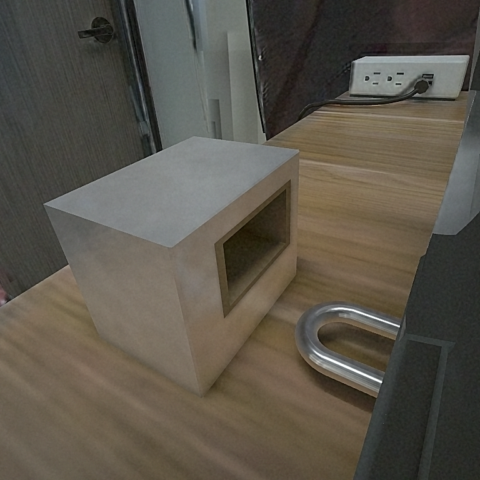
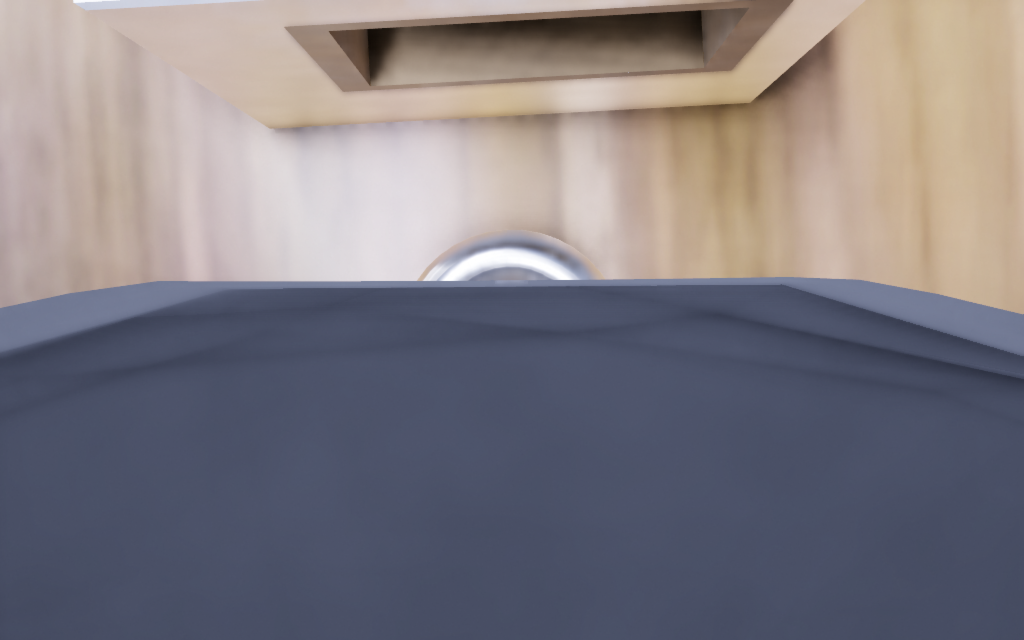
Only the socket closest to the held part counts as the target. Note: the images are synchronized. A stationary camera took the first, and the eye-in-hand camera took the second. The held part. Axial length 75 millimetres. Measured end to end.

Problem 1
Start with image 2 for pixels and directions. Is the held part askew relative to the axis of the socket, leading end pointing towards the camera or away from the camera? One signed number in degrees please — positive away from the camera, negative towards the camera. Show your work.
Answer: If it were straight, the held part would be seen about 86° from end-on
It's seen about 85° from end-on
Its rear end leans 86 - 85 = 1° towards the camera, so its leading end points away from the camera
So: 1
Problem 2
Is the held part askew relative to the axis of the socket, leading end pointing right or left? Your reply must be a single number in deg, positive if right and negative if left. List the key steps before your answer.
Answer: Leading end at [505, 229]
10 mm back along its center line: [509, 297]
If it were straight, that would be at [508, 297]
The difference has a component of 0.3 px right
At about 6.83 px/mm, that's 0.3 / 6.83 = 0.0 mm
Its rear end leans asin(0.0 / 10) = 0° that way
So: 0
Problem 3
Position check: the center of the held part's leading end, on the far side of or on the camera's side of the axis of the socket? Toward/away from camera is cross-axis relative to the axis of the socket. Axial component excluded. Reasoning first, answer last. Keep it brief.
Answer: Image 2: leading end at [505, 229], socket at [537, 51]
Image 1: leading end at [298, 320], socket at [259, 243]
Let g be the gap along the axis, d the offset away from image 2's camera, and s the offset to the right in image 2
s ≈ -5.3 mm
In image 2 it looks 24.7 mm out along the axis: 0.97 g + 0.25 d + 0.01 s = 24.7
In image 1 it looks 23.9 mm across the axis (down is positive): 0.79 d - 0.61 s = 23.9
Solving: g = 18.8 mm, d = 26.2 mm
So: far side
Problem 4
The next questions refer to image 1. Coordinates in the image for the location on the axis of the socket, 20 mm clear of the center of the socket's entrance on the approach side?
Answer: [310, 258]
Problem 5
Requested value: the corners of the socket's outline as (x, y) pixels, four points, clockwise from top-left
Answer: [222, 243], [286, 188], [285, 243], [230, 306]
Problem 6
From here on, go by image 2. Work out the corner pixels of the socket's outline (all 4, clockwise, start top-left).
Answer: [328, 31], [749, 7], [704, 67], [370, 86]
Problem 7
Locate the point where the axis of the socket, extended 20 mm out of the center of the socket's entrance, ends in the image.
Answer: [545, 220]
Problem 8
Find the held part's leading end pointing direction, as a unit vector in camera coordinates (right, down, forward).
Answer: [-0.05, -1.00, -0.01]
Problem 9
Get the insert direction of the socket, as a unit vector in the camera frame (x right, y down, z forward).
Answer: [-0.05, -1.00, -0.02]
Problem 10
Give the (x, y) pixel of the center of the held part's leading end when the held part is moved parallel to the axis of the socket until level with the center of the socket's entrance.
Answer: [498, 99]
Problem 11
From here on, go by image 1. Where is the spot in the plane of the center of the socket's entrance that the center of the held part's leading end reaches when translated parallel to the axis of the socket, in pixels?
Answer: [255, 303]
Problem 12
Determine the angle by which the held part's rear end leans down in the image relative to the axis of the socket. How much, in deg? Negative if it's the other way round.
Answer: -1
